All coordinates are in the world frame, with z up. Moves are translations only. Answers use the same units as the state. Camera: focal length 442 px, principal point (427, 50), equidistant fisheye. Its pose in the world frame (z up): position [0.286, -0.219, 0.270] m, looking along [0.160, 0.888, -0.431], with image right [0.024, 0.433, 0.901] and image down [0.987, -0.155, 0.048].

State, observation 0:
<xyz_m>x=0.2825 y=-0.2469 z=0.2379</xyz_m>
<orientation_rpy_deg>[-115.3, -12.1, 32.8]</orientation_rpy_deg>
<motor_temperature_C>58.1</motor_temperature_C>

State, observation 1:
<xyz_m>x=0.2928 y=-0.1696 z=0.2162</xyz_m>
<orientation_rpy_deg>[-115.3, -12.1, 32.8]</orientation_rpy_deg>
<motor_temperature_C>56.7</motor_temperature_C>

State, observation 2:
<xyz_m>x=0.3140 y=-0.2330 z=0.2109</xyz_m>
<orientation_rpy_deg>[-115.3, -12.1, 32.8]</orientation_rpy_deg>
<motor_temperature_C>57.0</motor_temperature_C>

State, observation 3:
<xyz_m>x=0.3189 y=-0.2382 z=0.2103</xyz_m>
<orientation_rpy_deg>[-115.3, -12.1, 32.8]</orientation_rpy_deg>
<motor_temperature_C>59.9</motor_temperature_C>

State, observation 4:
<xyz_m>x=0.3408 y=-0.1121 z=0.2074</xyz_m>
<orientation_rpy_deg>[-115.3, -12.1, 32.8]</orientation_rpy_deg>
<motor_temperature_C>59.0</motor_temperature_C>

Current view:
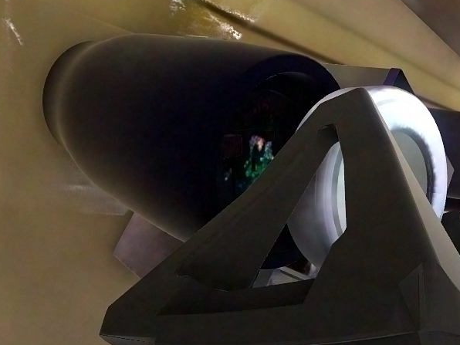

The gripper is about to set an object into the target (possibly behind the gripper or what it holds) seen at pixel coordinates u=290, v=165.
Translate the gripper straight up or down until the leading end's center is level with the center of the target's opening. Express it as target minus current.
x=0.0000 y=0.0000 z=-0.0244

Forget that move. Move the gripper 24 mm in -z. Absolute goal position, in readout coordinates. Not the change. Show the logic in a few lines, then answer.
Now at x=0.3408 y=-0.1121 z=0.2074
Move by x=0.0000 y=0.0000 z=-0.0240
x: 0.3408 + 0.0000 = 0.3408
y: -0.1121 + 0.0000 = -0.1121
z: 0.2074 - 0.0240 = 0.1834
Answer: x=0.3408 y=-0.1121 z=0.1834

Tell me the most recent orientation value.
[-115.3, -12.1, 32.8]
